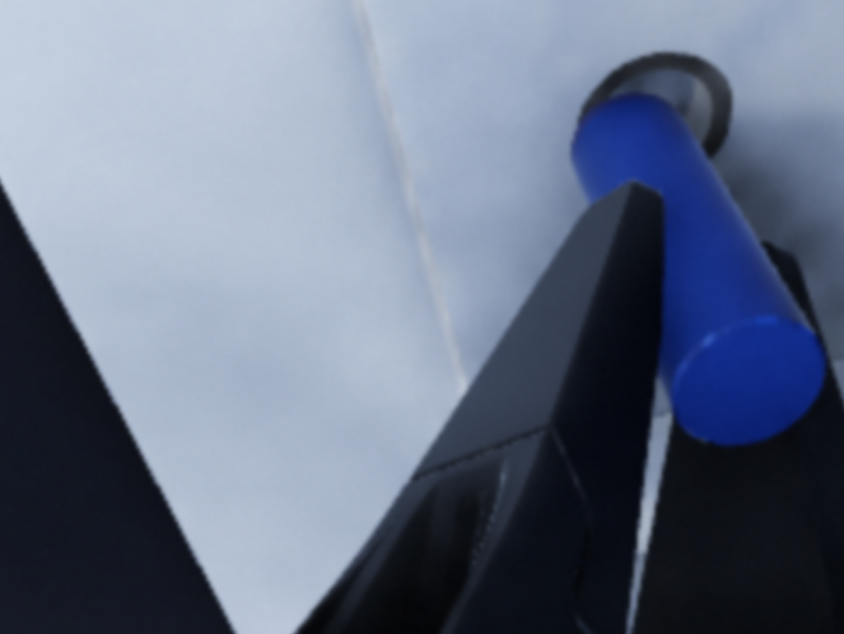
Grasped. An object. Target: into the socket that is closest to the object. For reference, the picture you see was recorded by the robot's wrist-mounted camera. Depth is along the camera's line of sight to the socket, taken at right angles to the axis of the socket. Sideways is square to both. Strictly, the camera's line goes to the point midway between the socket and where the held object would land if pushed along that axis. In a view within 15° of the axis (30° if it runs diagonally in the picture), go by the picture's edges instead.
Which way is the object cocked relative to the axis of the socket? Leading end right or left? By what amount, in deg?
1.2 deg right
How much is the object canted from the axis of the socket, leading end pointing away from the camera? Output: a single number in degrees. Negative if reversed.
5.3
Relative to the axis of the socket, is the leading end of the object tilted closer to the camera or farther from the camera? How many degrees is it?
5.3 deg farther
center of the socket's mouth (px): (654, 125)
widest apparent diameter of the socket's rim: 129 px
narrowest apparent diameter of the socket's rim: 102 px
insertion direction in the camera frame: [-0.28, -0.54, 0.79]
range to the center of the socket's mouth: 16.1 cm
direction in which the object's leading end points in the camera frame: [-0.22, -0.49, 0.85]
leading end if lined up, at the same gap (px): (658, 131)
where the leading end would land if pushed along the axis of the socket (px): (625, 139)
